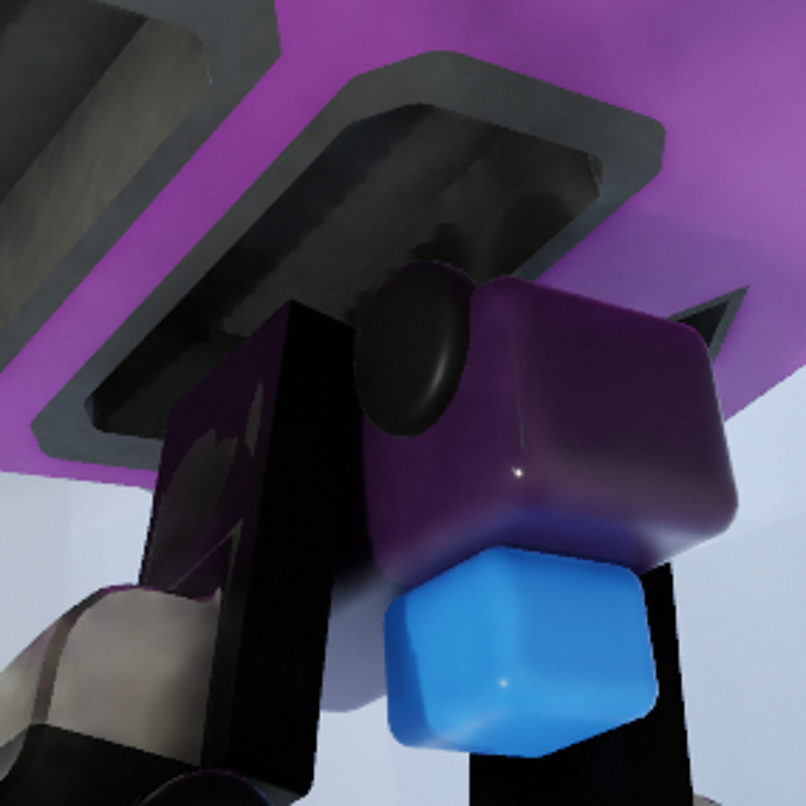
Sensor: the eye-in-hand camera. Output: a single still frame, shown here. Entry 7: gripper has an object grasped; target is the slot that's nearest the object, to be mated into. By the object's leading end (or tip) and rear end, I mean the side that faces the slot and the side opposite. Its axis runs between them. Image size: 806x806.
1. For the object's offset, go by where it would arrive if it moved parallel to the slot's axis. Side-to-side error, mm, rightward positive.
6 mm
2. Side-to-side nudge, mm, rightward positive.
-6 mm
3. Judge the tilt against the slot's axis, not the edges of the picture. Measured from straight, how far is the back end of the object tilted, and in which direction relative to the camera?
3.4°, away from the camera
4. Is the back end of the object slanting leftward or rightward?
It slants leftward.
